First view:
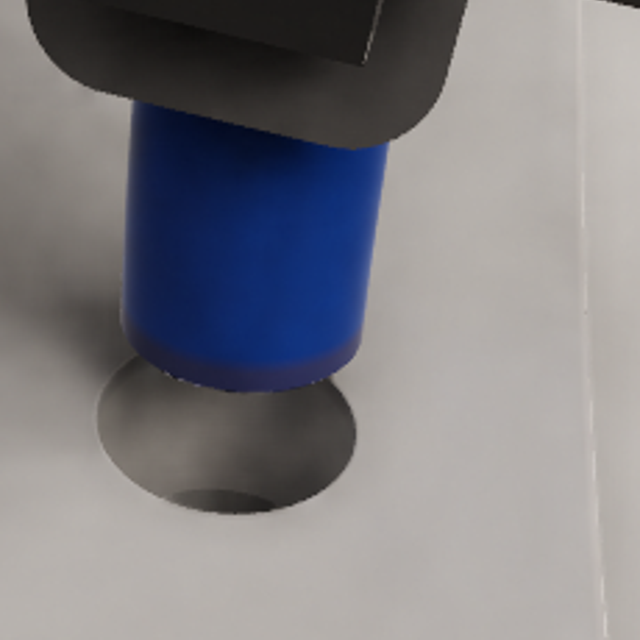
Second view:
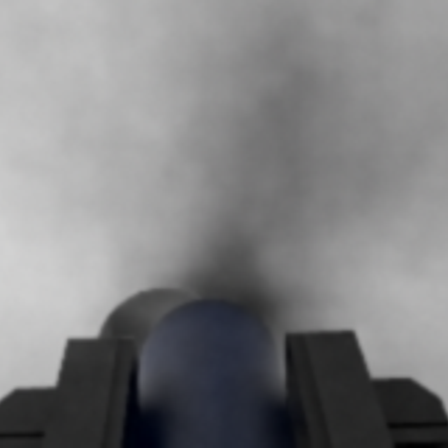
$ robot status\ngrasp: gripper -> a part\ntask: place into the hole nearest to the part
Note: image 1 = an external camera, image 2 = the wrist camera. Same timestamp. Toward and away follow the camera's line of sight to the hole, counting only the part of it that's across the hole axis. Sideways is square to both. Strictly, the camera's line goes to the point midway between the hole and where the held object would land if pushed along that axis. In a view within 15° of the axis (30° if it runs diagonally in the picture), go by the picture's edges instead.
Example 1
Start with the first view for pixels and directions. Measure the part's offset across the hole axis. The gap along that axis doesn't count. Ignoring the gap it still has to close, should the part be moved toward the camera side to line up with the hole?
Yes

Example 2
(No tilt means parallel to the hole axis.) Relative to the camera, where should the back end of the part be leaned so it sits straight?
Toward the camera

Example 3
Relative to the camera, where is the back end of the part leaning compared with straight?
Away from the camera
